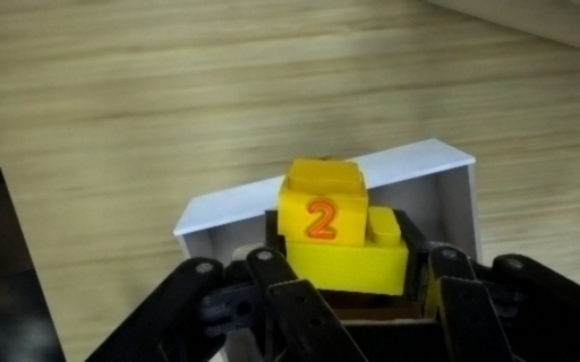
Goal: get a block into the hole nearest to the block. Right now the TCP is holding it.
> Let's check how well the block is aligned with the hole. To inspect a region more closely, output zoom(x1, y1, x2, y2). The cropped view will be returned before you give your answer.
zoom(170, 22, 510, 362)
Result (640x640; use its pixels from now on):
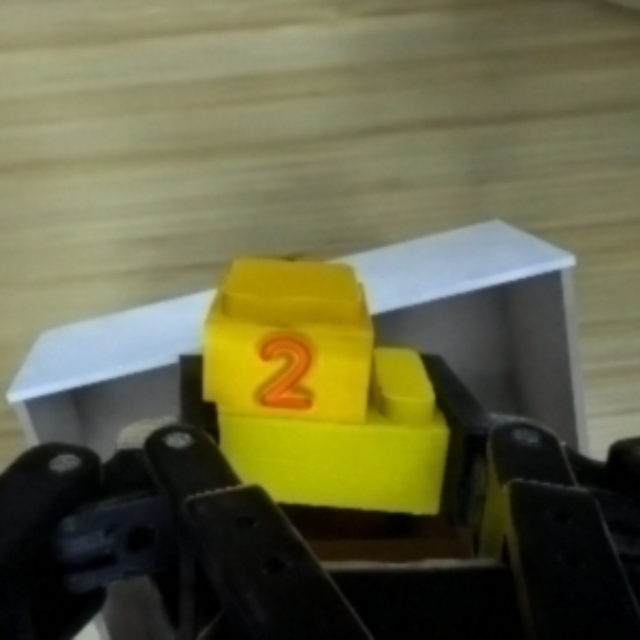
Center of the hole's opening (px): (340, 498)
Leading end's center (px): (316, 464)
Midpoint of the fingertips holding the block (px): (308, 388)
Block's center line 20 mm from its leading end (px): (323, 382)
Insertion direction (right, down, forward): [-0.03, 0.95, 0.30]
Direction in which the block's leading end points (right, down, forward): [-0.03, 0.95, 0.31]
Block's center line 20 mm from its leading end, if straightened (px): (322, 382)
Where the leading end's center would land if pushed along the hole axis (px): (311, 539)
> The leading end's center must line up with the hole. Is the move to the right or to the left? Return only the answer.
Right
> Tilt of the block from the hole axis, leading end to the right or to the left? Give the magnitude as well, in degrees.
0°
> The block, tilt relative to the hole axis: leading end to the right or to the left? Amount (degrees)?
0°
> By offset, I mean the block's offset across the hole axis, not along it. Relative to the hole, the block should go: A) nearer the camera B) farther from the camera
B
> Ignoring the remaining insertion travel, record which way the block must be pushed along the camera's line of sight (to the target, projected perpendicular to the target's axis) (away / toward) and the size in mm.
Away, 19 mm
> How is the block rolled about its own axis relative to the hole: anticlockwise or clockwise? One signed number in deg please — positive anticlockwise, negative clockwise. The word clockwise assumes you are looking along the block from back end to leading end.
-10
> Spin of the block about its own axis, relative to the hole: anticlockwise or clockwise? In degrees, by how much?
Clockwise, 10°
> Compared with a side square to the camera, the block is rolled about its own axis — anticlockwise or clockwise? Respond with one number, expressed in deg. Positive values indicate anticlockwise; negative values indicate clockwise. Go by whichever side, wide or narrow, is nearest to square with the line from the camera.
3
